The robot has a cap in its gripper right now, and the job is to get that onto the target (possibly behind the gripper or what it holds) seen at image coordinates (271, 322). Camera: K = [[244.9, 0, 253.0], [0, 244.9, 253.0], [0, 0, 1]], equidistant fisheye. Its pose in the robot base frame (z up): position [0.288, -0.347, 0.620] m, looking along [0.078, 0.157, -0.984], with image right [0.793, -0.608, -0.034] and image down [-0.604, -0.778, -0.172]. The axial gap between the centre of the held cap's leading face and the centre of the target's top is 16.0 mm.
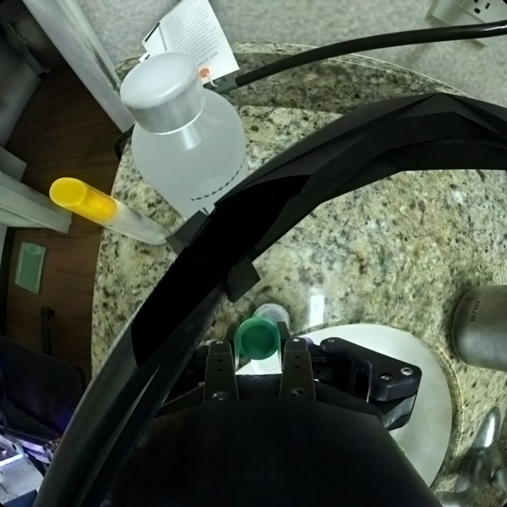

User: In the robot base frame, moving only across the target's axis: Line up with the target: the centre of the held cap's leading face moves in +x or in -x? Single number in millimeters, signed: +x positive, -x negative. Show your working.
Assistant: Move right ≈ 10.2 mm, along [0.79, -0.61, 0.00]
Move down in the image ≈ -8.3 mm, along [-0.61, -0.79, 0.00]
x: 10.2 × 0.79 + -8.3 × -0.61 = 13.1 mm
Answer: 13.1
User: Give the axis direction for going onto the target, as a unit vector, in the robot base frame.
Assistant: [0.00, 0.00, -1.00]
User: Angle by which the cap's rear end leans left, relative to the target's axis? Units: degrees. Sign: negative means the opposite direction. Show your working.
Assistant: Leading end at (257, 336)
10 mm back along its center line: (257, 341)
If it were straight, that would be at (257, 338)
The difference has a component of 0.4 px right
At about 1.45 px/mm, that's 0.4 / 1.45 = 0.3 mm
Its rear end leans asin(0.3 / 10) = 2° that way, so its leading end points left
Answer: -2
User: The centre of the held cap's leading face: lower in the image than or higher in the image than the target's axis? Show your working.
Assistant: Leading end at (257, 336), target at (271, 322)
Gap along the axis ≈ 16.0 mm
Pushed straight on, it lands at (258, 333)
Its miss has a component of 10.2 px down in the image
Scale that way ≈ 1.23 px/mm
Offset = 10.2 / 1.23 = 8.3 mm
Answer: Lower
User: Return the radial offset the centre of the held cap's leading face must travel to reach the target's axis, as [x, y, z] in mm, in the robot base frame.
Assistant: [13.1, 0.4, 0.0]
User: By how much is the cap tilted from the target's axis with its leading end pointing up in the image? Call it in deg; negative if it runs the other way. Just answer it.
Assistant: 11
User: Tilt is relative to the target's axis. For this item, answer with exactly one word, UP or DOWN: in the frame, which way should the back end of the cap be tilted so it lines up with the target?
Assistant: UP
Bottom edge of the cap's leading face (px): (257, 355)
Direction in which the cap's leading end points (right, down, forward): [0.01, -0.02, 1.00]
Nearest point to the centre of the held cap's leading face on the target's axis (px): (271, 325)
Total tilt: 11°
